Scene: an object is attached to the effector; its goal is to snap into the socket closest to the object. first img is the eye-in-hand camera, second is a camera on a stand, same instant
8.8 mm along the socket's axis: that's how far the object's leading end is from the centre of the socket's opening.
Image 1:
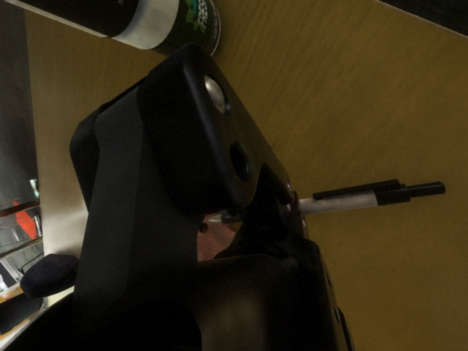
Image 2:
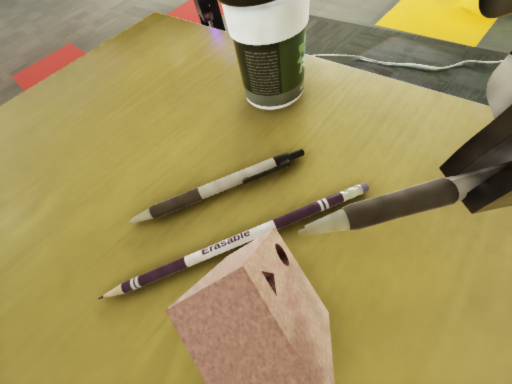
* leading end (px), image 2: x=298, y=232
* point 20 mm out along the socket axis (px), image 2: x=328, y=228
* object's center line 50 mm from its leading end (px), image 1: x=258, y=212
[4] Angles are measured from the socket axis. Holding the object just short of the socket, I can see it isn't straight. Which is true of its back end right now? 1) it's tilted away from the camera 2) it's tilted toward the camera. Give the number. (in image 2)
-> 1
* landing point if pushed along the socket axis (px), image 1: x=203, y=221
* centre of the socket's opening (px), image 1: x=203, y=228
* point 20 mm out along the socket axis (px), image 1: x=214, y=226
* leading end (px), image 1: x=207, y=220
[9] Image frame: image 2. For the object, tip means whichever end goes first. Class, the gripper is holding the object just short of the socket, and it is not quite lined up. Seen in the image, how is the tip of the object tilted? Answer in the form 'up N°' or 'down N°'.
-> up 13°
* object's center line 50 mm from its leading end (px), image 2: x=428, y=195
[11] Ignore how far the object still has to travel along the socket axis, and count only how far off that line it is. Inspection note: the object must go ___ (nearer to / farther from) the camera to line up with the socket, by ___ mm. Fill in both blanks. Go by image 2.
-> Nearer to, 4.3 mm
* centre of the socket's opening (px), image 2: x=282, y=254
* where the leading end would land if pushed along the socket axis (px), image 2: x=279, y=243
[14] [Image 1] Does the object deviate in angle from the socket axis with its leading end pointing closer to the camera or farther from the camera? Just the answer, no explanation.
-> closer
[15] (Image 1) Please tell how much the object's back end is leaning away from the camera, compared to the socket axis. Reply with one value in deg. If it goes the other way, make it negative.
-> 18
